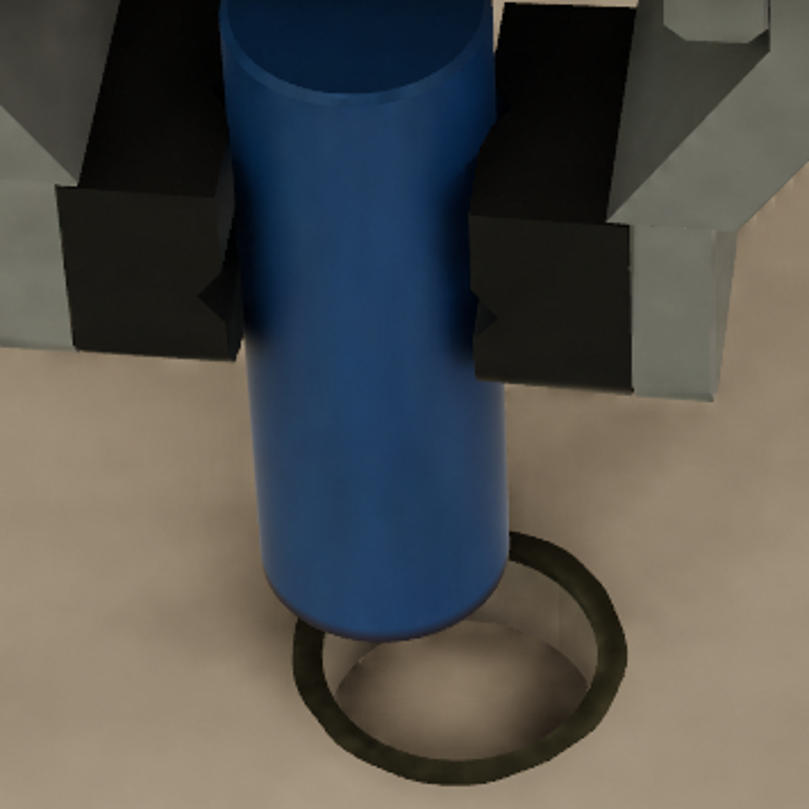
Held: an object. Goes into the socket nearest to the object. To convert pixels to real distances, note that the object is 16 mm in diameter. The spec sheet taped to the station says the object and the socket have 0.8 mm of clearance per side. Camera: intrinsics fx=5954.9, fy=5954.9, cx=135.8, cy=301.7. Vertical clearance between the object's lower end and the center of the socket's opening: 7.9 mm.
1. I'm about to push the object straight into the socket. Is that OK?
Not yet. Shift the object 4.5 mm to the right and 2.1 mm toward the viewer. Then push it straight in.
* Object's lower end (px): (385, 552)
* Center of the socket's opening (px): (459, 651)
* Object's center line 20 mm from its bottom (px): (374, 341)
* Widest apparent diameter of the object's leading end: 248 px
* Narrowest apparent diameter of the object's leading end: 187 px
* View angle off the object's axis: 41°
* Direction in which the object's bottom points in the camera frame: [0.06, 0.68, 0.73]
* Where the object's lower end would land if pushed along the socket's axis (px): (389, 629)
